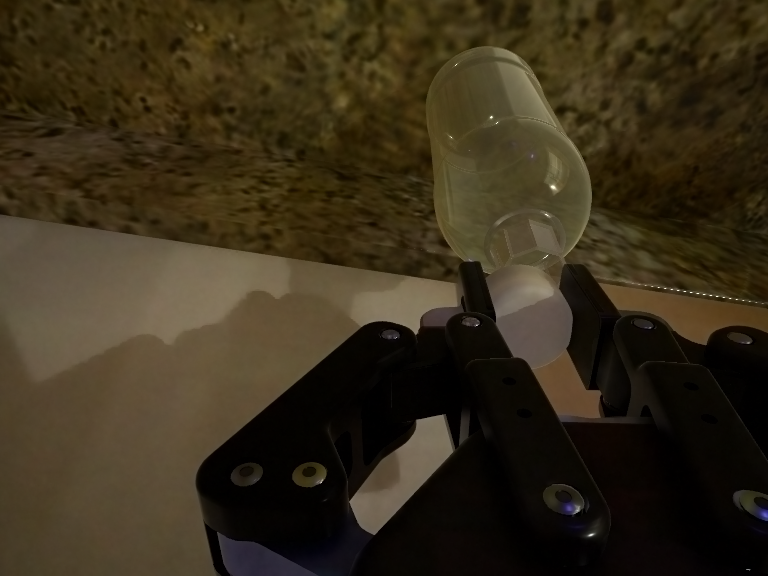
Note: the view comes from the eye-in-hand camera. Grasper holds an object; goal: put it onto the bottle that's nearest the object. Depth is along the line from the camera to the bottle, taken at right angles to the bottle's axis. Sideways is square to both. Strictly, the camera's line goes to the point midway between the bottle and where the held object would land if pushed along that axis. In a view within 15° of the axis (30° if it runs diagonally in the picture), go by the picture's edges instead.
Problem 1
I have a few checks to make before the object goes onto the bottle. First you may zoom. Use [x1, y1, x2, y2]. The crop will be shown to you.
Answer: [400, 210, 600, 410]
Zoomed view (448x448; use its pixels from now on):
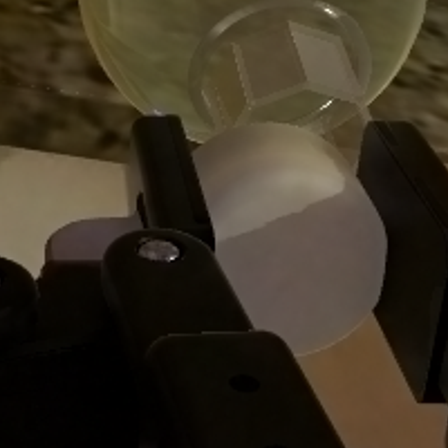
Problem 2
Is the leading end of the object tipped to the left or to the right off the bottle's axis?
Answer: Left
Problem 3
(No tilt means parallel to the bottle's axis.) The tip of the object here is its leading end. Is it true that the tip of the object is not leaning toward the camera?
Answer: Yes
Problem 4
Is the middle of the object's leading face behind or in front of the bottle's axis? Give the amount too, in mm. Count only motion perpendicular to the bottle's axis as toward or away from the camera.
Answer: Behind, 4.0 mm
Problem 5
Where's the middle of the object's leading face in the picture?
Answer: (261, 214)
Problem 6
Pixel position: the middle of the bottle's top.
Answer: (299, 145)
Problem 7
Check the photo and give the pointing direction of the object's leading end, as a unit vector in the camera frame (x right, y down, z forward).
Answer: [0.07, -0.35, 0.93]
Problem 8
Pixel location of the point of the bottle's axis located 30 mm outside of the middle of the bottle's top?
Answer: (344, 292)
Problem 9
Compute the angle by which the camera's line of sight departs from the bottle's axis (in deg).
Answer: 40 deg
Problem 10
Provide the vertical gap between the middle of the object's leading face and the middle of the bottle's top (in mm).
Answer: 7.7 mm
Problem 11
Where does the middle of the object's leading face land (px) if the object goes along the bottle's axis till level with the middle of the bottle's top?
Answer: (252, 179)
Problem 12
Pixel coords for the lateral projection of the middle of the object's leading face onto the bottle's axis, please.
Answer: (310, 179)
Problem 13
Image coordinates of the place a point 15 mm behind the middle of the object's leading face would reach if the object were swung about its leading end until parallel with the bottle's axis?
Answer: (279, 287)
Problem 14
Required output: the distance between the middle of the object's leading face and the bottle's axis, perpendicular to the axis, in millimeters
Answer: 8.8 mm
